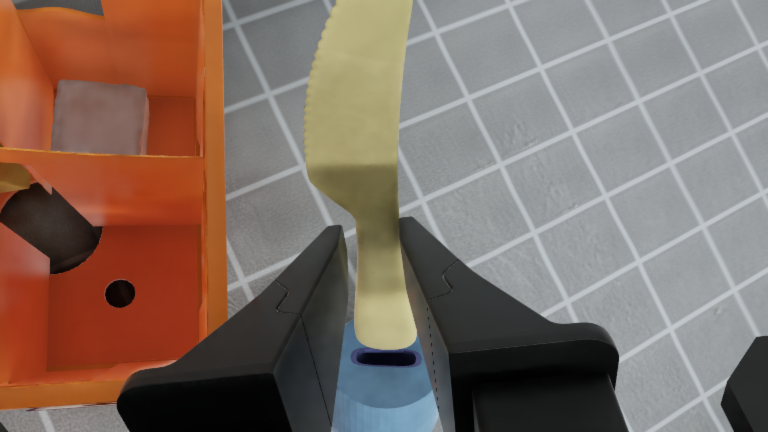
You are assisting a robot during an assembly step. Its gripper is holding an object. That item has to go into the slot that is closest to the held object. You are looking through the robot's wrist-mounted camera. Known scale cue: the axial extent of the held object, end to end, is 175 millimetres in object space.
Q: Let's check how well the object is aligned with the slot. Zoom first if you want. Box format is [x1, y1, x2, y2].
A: [230, 102, 560, 432]
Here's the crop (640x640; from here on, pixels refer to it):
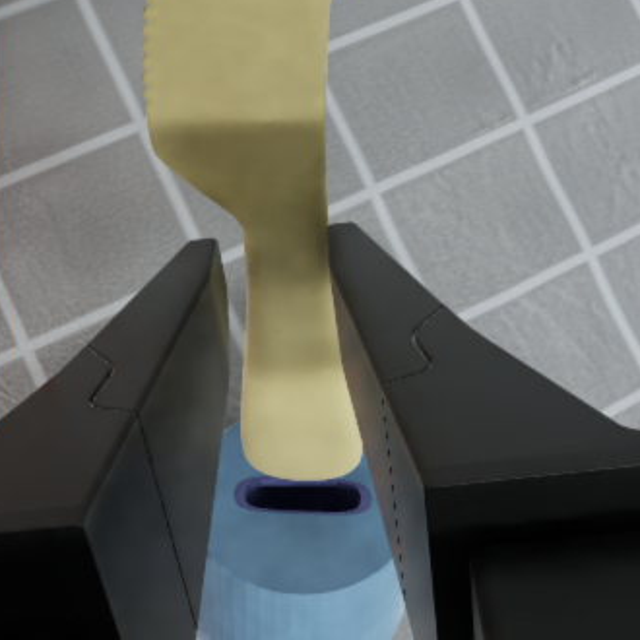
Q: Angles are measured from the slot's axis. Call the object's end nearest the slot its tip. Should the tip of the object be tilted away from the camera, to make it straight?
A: No
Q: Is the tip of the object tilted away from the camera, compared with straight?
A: Yes
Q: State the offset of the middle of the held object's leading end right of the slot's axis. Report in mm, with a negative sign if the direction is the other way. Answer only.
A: 0.4
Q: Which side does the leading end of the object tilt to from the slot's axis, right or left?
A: Right
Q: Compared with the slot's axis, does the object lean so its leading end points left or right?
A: Right
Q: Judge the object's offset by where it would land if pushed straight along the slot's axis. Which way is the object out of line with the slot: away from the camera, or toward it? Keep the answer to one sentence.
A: It is out of line toward the camera.
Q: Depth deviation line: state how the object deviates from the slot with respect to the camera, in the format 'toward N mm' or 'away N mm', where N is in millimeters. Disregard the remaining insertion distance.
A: toward 4.7 mm
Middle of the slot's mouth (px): [302, 494]
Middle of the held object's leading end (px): [305, 473]
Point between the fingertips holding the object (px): [284, 248]
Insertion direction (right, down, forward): [-0.01, 0.72, 0.69]
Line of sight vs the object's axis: 21.5 degrees
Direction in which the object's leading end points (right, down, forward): [0.04, 0.53, 0.85]
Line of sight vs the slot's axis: 35.0 degrees
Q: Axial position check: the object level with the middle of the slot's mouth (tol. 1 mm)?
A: No
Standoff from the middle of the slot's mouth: 13.8 mm
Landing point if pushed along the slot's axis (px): [304, 514]
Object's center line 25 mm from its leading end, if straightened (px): [307, 391]
